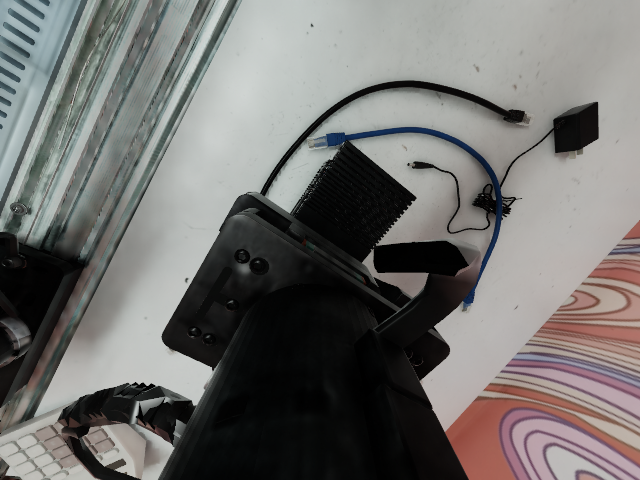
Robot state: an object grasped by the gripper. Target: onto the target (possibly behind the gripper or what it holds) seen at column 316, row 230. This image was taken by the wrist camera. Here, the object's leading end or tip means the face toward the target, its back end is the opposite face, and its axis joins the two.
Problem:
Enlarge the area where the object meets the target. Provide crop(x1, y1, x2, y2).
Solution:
crop(210, 130, 450, 370)
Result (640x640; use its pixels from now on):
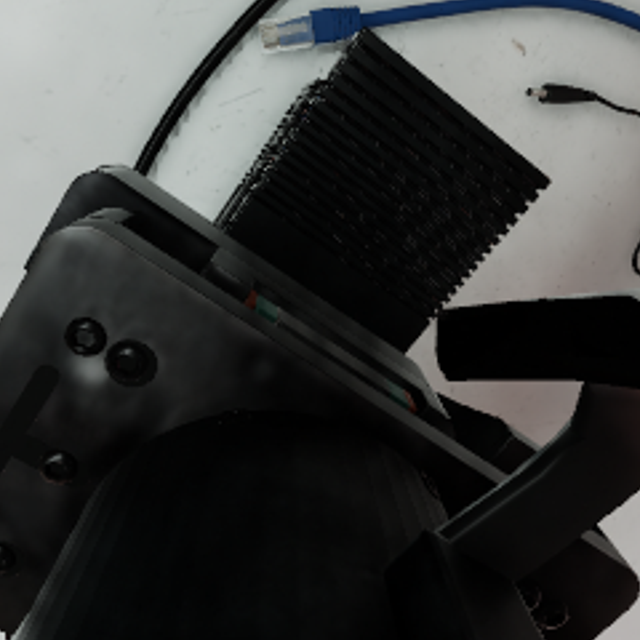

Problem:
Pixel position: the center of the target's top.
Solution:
(284, 267)

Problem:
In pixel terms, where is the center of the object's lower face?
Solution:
(303, 285)

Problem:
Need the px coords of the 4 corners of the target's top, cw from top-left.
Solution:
(318, 75), (439, 175), (256, 429), (127, 360)

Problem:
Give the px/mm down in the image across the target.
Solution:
2.3

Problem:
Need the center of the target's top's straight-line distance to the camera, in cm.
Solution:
21.8 cm

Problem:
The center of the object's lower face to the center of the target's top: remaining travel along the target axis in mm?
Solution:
Can't tell exactly from this far: probably 34 to 57 mm. A closer look would settle it.

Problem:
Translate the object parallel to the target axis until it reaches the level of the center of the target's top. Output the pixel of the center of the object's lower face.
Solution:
(281, 259)

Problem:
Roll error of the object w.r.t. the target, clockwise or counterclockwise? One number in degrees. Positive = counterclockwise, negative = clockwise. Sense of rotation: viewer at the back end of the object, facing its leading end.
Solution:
0

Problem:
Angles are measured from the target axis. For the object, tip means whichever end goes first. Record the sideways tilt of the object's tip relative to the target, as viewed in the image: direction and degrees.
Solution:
Right, 10°

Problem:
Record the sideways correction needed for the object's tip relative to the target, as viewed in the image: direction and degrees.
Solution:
Left, 10°

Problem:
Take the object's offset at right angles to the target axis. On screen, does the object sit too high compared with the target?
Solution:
Yes

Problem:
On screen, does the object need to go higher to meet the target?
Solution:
No

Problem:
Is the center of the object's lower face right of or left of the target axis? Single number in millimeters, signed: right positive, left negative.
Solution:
-1.1

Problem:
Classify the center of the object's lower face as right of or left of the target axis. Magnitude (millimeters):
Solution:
left, 1.1 mm
